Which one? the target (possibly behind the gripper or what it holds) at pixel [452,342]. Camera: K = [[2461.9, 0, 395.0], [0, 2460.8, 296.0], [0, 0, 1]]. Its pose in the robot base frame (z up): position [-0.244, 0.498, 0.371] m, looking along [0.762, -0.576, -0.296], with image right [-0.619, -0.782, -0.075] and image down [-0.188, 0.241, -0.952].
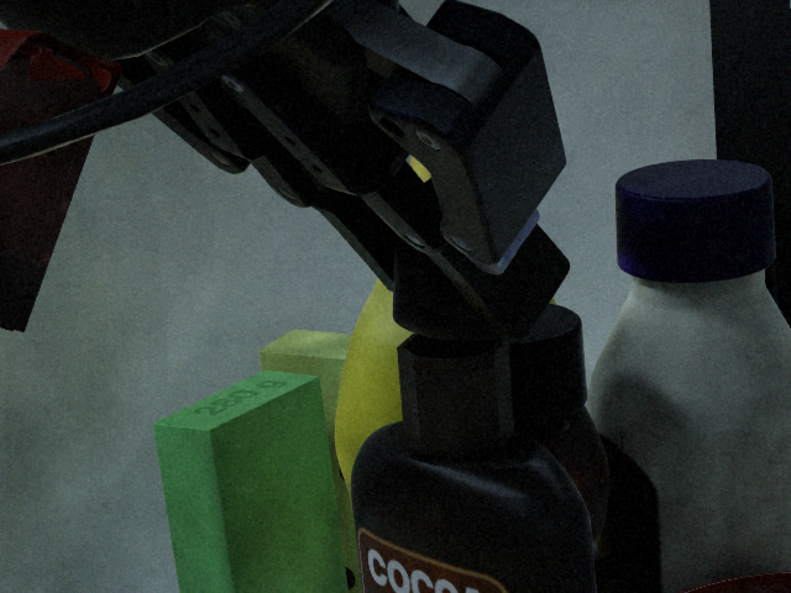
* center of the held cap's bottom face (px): (459,318)
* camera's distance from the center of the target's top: 56.2 cm
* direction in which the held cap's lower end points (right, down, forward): [-0.04, 0.94, 0.33]
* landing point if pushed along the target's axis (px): (461,346)
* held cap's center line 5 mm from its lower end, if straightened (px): (458,297)

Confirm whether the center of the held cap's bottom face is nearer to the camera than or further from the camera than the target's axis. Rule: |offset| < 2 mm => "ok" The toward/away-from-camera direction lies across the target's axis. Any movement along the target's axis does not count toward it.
nearer

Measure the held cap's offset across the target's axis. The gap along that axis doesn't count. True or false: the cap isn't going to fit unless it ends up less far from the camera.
False

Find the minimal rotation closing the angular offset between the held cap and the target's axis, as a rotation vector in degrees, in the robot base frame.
[-4, 5, 0]

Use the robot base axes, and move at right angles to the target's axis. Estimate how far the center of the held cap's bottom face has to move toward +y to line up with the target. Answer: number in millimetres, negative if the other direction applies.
-1

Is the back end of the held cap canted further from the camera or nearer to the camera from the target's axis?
nearer

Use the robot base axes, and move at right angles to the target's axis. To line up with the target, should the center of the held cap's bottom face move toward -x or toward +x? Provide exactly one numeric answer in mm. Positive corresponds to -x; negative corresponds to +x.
-4

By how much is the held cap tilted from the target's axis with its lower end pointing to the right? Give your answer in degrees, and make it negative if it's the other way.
-6
